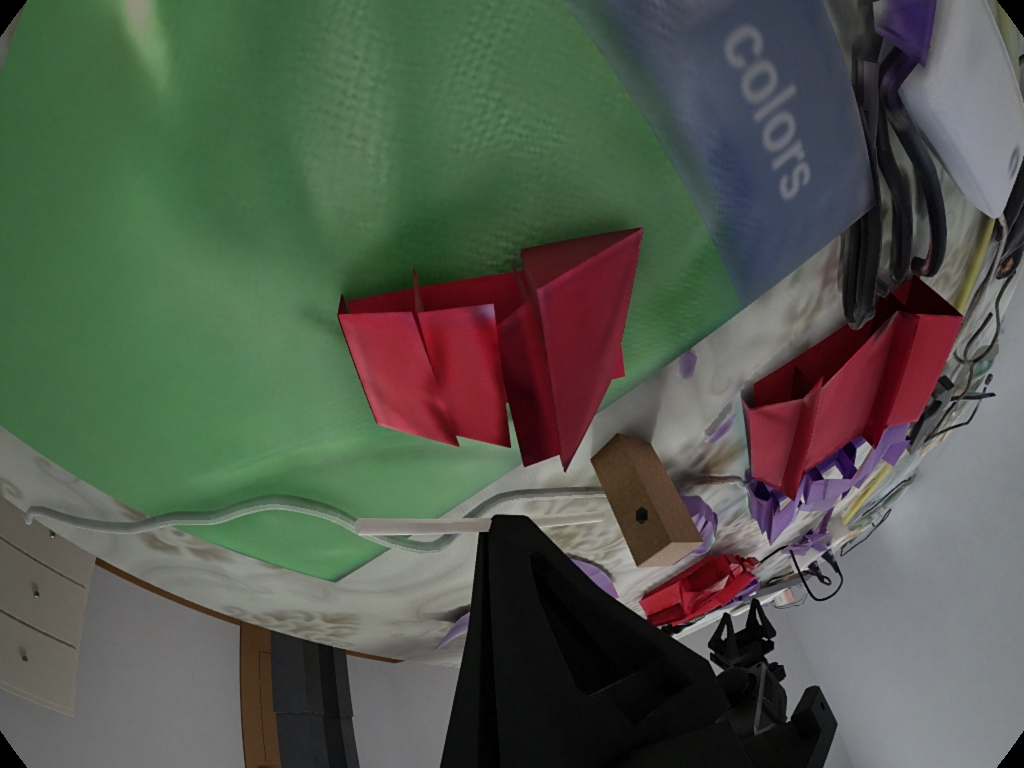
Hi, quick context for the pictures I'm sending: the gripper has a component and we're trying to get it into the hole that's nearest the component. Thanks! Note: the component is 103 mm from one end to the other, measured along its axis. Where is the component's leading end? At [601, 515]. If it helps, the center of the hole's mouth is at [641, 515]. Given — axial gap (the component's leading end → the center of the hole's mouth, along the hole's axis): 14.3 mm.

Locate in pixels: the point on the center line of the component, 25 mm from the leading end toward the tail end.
[563, 519]

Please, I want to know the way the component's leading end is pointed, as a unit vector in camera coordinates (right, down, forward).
[0.71, 0.19, 0.68]

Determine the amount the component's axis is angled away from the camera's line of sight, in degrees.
33.2

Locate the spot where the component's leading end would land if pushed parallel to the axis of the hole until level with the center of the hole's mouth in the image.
[623, 518]

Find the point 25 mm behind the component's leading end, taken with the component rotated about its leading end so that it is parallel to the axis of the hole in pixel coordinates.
[556, 510]

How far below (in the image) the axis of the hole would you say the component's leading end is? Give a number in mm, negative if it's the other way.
2

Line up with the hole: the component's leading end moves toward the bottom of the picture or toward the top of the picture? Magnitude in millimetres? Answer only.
2 mm up

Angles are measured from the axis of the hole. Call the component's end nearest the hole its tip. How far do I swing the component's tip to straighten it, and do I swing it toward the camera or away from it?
9.6°, toward the camera

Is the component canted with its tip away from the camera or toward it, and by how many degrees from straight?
Tip away from the camera, 9.6°

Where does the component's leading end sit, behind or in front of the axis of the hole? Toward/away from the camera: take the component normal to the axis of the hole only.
behind

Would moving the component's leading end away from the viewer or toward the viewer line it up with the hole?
toward

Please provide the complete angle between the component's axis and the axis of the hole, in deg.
11.6
